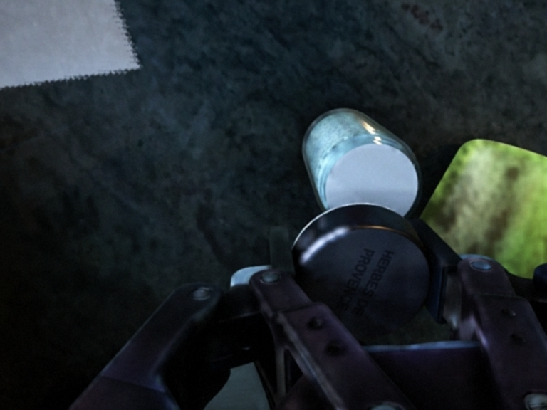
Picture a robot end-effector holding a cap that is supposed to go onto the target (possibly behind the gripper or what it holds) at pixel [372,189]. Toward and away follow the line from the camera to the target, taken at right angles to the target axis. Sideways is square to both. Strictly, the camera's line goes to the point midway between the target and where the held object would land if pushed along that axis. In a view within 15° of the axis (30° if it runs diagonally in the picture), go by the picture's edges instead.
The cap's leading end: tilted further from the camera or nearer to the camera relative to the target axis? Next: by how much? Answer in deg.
6.1° nearer
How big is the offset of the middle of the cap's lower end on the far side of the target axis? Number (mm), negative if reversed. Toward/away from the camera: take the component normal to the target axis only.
7.9
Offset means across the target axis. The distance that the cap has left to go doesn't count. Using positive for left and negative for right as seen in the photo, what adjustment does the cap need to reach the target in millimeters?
-18.6 mm
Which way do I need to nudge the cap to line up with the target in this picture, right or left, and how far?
Right, 18.6 mm
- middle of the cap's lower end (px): (354, 262)
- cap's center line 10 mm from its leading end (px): (360, 279)
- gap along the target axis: 31.3 mm
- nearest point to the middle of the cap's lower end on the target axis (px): (393, 216)
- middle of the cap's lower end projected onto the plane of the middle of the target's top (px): (340, 228)
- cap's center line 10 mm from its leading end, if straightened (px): (360, 275)
